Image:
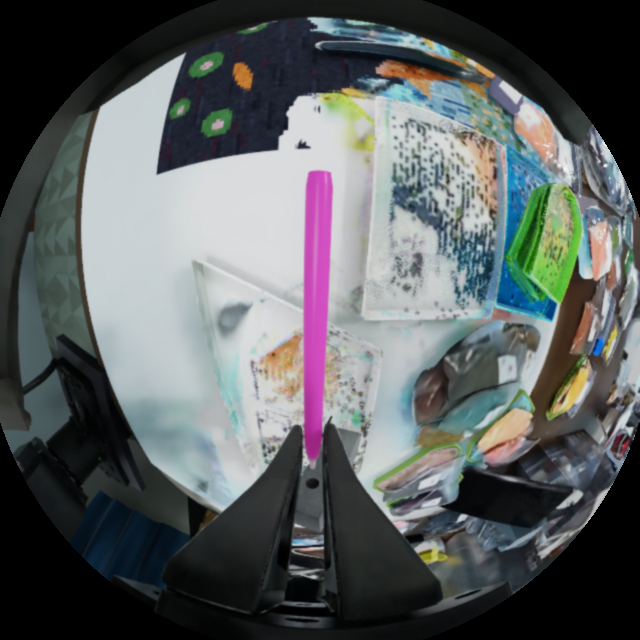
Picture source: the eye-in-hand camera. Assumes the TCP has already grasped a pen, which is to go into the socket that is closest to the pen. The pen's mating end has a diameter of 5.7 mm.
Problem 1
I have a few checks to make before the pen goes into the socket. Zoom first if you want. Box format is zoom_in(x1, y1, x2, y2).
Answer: zoom_in(260, 410, 360, 510)
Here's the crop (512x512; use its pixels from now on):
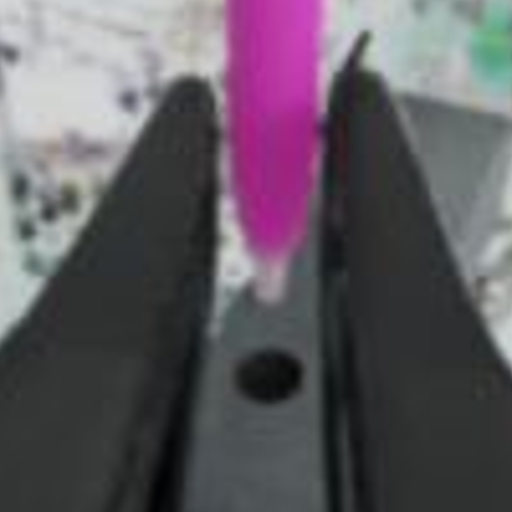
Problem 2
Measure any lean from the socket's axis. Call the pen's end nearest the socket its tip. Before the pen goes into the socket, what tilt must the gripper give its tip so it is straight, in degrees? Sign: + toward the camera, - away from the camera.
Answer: +6°
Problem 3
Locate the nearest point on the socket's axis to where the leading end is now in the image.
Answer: (264, 324)
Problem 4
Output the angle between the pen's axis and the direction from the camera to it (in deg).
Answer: 31°
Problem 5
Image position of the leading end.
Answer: (268, 290)
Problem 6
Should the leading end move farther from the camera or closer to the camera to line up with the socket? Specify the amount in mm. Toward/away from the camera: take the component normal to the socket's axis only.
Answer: closer, 4.3 mm
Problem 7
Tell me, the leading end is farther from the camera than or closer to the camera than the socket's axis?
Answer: farther
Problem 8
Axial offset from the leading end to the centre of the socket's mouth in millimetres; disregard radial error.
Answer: 9.7 mm
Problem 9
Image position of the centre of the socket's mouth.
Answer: (268, 375)
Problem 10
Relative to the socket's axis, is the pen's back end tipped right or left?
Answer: right
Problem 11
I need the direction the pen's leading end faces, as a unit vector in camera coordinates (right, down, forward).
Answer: [-0.03, 0.92, 0.39]
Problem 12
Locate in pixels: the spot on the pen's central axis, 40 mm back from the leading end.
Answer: (273, 24)
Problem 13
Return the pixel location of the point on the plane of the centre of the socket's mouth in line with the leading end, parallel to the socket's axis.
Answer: (272, 343)
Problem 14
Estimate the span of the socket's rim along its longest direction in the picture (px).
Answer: 70 px
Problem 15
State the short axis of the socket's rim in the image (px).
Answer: 54 px
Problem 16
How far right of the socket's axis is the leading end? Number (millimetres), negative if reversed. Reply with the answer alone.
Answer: 0.7
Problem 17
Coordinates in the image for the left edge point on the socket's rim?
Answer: (233, 377)
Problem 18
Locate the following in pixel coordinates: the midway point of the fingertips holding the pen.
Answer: (275, 116)
